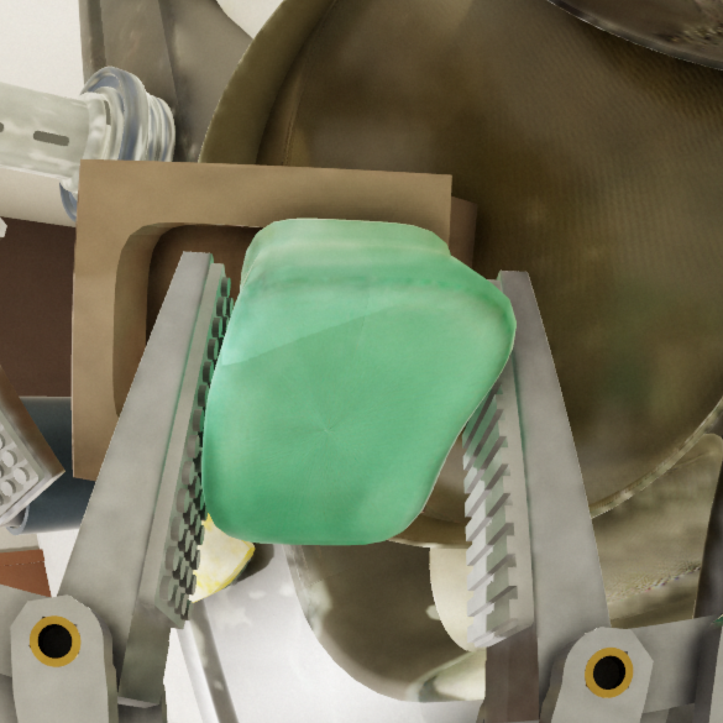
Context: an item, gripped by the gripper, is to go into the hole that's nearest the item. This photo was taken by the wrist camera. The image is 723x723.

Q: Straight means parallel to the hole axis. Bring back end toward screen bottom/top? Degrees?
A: Toward screen top, 7°

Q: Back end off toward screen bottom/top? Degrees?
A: Toward screen bottom, 7°

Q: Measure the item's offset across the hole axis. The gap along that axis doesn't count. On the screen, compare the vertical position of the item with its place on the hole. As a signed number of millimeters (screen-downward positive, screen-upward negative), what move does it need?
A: +1.2 mm

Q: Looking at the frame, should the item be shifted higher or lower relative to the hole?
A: Lower

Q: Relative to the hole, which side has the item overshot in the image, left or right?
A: Right

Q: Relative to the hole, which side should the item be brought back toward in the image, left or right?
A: Left
